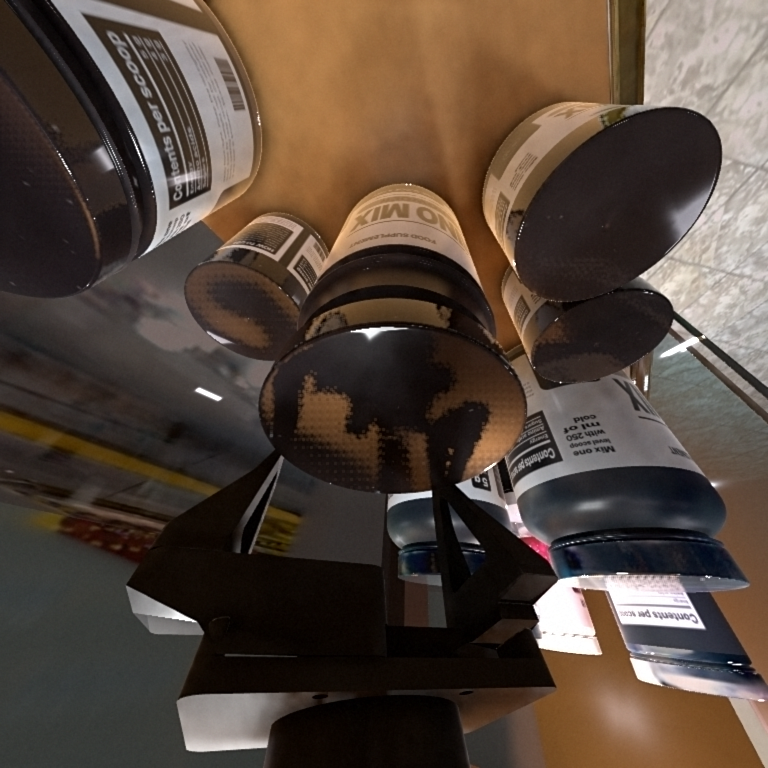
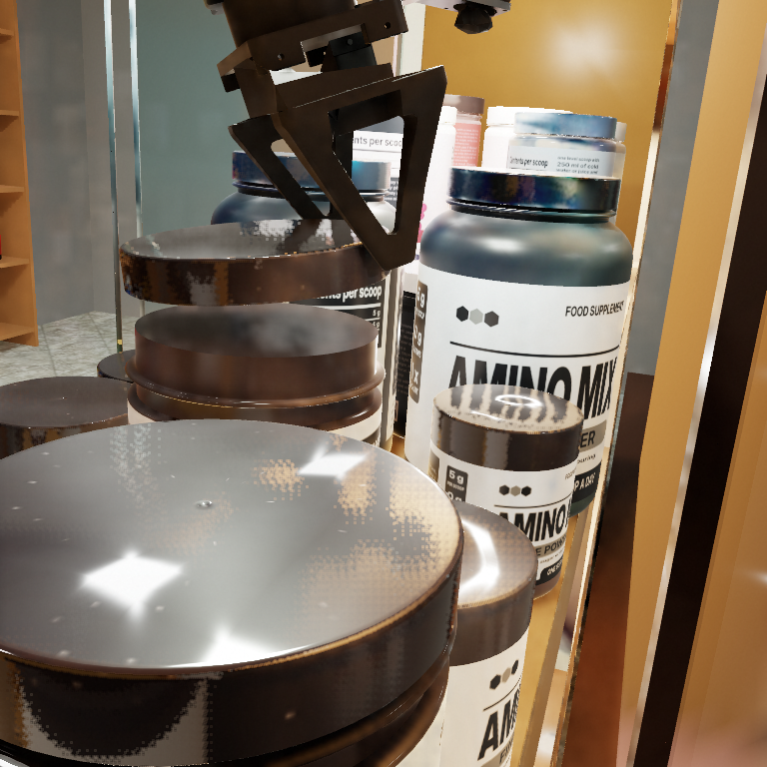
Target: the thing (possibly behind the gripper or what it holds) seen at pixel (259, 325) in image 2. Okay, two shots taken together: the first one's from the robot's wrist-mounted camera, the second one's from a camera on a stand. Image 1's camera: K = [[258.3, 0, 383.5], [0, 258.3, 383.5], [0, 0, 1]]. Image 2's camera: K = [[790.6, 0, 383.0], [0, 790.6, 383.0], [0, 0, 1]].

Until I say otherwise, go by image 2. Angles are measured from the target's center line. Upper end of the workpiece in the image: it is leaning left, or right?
left
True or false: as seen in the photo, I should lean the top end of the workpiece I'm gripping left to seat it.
False
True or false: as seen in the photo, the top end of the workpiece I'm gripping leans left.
True
